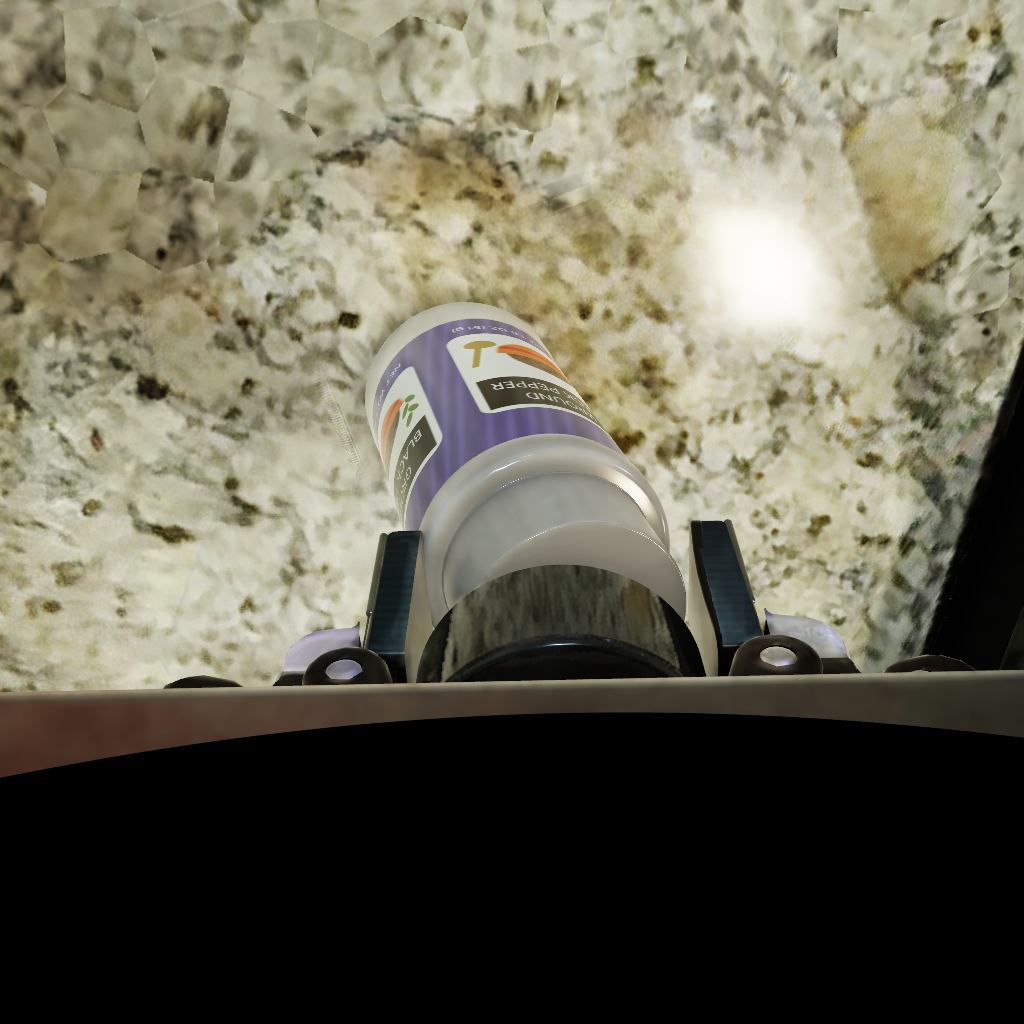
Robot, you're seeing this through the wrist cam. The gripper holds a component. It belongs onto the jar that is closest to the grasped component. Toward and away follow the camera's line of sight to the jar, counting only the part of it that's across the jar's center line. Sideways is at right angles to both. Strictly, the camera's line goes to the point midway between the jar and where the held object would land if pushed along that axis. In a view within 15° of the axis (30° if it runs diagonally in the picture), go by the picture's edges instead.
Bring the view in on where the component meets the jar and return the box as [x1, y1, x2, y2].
[250, 320, 820, 890]
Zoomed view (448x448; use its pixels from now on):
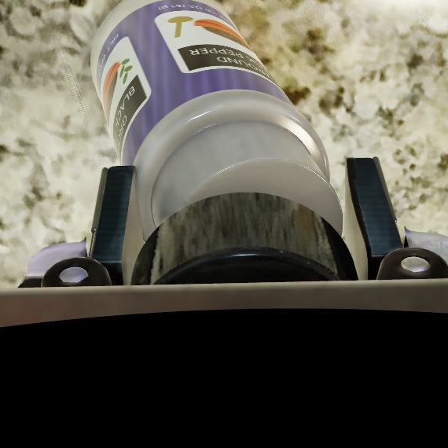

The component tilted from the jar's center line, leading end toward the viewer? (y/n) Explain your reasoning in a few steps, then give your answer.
Leading end at (243,292)
10 mm back along its center line: (245,322)
If it were straight, that would be at (257,324)
The difference has a component of 5.7 px toward the viewer
At about 4.07 px/mm, that's 5.7 / 4.07 = 1.4 mm
Its back end leans asin(1.4 / 10) = 8° that way, so its leading end points away from the viewer
So: No

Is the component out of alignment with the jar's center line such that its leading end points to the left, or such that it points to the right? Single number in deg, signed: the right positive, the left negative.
11

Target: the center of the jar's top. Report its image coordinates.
(257,239)

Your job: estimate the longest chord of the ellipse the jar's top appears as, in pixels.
183 px

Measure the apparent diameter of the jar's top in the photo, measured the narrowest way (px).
146 px

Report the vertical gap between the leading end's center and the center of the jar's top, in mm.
14.3 mm

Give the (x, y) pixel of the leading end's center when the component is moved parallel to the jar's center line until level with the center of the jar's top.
(226,252)
